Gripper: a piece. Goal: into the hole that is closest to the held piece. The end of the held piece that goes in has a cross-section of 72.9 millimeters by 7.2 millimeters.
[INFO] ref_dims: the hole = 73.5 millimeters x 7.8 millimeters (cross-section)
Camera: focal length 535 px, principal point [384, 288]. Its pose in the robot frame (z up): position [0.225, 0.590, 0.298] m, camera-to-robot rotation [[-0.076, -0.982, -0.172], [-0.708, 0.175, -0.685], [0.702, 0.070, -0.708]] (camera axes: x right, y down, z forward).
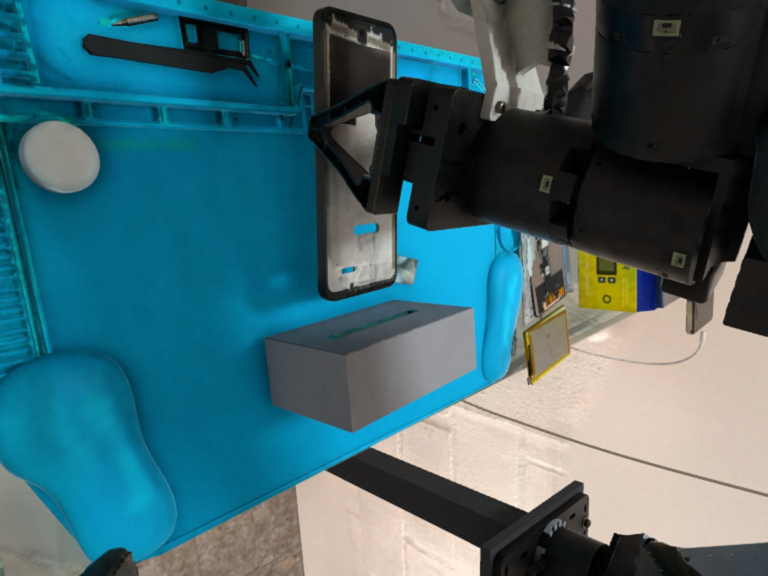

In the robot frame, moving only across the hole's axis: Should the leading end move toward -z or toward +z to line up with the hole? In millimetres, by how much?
3.4 mm +z
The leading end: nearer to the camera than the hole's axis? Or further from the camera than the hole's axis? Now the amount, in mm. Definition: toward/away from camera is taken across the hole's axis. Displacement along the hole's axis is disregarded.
Can't tell exactly from this view: somewhere between 13.0 mm nearer and 1.0 mm nearer. A closer look or another angle would help.
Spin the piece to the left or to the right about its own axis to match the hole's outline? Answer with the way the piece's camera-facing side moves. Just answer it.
left
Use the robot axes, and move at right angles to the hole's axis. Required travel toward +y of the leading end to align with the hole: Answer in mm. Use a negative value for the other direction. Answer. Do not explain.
-9.0
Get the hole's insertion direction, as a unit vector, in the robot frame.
[-1.00, 0.00, 0.00]
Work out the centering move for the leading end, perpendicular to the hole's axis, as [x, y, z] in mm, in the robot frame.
[0.0, -9.0, 3.4]
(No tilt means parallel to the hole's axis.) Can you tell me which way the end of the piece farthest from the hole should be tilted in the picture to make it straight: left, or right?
Left
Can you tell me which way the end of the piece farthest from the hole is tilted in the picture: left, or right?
Right
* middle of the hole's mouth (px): [376, 322]
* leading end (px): [360, 293]
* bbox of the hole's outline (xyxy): [331, 310, 416, 336]
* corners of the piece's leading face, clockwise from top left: [322, 301], [385, 285], [393, 286], [331, 302]
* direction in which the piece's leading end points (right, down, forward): [0.01, 0.98, 0.19]
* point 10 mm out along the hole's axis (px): [375, 307]
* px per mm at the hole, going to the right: 1.5
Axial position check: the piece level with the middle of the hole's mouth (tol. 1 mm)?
no
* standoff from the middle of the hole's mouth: 21.3 mm
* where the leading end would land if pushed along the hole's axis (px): [363, 325]
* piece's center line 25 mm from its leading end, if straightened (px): [357, 255]
